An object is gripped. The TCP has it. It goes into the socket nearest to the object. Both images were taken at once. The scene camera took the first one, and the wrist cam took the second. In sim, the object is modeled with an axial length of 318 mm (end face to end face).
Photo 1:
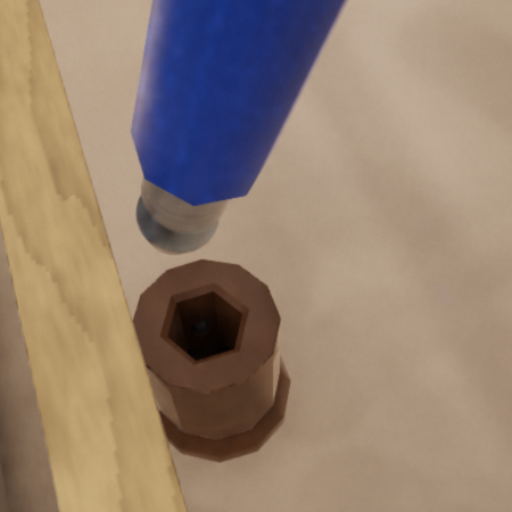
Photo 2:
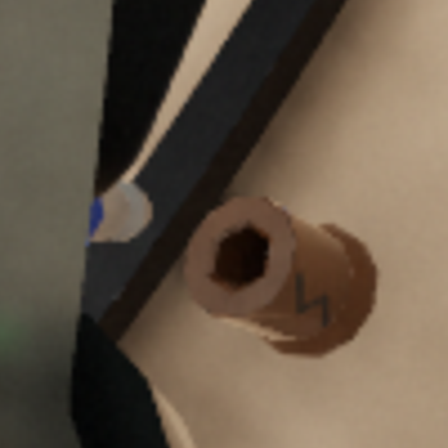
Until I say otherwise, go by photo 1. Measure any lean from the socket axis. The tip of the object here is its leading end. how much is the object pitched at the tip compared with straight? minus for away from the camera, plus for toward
-9°
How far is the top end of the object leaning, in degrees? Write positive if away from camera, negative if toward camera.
-9°
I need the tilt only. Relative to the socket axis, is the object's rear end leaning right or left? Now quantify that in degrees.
Right, 11 deg
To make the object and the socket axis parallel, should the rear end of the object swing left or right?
Left
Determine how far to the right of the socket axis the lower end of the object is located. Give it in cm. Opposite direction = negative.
-0.36
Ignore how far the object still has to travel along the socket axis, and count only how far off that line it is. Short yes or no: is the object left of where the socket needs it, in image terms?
Yes
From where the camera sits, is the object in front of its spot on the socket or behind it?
in front
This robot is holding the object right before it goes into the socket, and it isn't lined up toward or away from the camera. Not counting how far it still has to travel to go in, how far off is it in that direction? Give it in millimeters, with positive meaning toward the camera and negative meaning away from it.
+2.2 mm
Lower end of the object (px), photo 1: (172, 230)
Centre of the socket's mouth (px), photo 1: (201, 323)
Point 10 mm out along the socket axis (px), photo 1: (200, 298)
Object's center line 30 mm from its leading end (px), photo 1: (209, 116)
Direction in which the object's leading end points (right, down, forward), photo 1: [-0.08, 0.35, 0.93]
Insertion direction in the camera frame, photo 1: [0.13, 0.47, 0.87]
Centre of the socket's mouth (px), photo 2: (236, 255)
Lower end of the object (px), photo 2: (134, 211)
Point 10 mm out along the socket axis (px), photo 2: (214, 244)
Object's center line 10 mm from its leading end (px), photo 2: (107, 210)
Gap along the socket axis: 3.60 cm
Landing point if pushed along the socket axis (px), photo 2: (221, 251)
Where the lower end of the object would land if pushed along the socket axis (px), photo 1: (184, 334)
